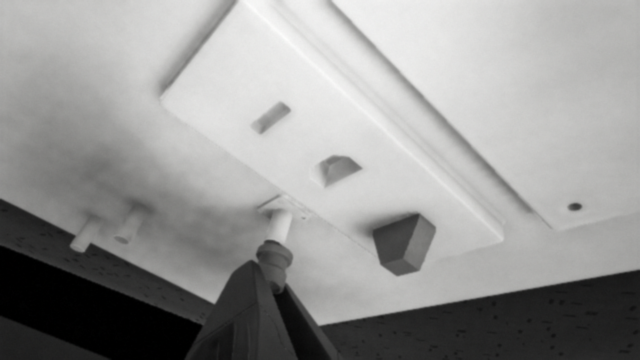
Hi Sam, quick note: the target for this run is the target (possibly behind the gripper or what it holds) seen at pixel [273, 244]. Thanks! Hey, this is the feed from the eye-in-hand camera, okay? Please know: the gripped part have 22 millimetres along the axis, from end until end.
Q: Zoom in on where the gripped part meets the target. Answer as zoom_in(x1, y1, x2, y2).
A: zoom_in(230, 220, 330, 320)
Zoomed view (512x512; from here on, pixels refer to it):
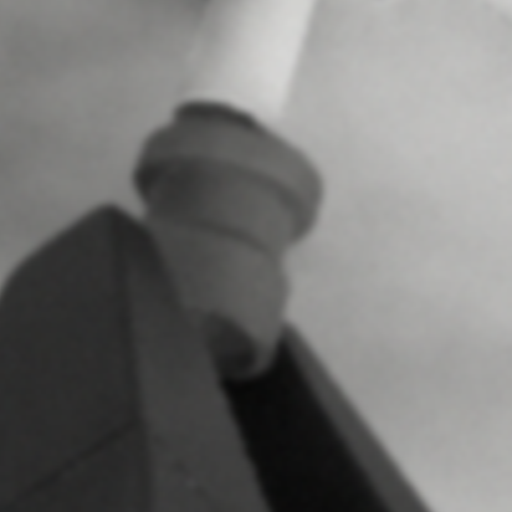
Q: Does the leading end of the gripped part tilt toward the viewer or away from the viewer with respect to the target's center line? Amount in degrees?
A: 1° away
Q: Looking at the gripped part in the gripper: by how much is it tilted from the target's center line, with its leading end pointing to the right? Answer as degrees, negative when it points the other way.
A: -1
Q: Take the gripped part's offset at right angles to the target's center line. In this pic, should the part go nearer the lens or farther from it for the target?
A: Nearer
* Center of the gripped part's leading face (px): (234, 166)
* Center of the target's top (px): (221, 126)
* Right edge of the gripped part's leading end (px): (323, 192)
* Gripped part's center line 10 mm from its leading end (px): (201, 281)
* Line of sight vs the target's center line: 63°
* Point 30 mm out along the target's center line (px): (100, 497)
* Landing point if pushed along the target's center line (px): (241, 144)
